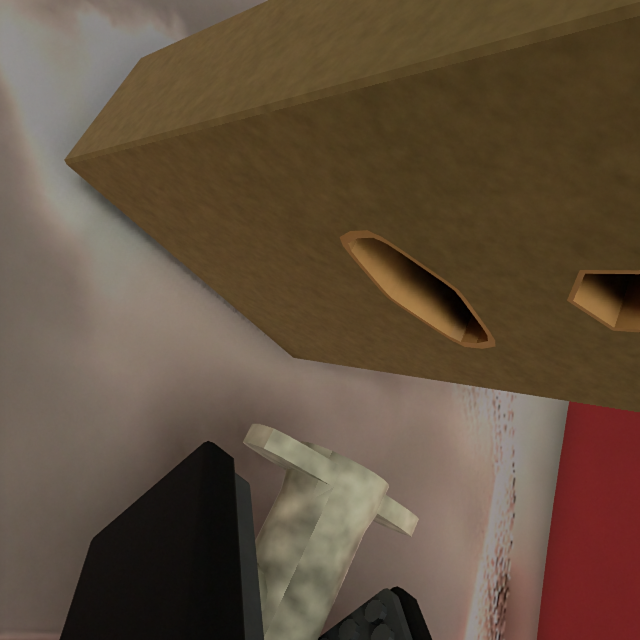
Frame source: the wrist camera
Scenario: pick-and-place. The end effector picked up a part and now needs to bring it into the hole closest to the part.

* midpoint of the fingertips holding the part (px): (266, 586)
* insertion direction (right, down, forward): [0.43, -0.84, 0.35]
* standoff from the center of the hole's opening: 35 mm
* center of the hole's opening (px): (420, 294)

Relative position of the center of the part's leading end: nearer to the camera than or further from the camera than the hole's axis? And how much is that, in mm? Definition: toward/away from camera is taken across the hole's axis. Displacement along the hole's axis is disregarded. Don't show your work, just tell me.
7 mm nearer

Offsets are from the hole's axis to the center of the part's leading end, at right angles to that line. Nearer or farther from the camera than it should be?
nearer

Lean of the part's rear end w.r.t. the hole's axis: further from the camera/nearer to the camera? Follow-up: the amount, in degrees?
1° further
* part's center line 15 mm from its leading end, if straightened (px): (300, 559)
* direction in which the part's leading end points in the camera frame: [0.44, -0.84, 0.32]
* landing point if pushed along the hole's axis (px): (428, 277)
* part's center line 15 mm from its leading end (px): (299, 558)
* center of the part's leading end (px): (343, 464)
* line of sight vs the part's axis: 82°
